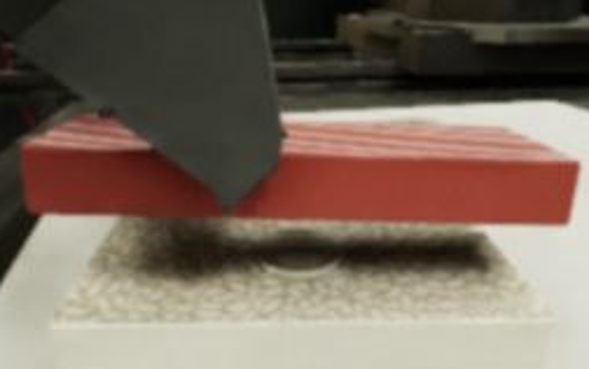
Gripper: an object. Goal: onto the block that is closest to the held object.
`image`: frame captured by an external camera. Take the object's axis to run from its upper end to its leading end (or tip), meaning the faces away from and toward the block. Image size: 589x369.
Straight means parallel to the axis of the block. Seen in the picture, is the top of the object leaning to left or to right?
right

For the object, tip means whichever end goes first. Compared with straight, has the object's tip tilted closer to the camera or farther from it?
Closer to the camera.

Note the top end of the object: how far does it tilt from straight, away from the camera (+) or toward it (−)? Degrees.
4.1°
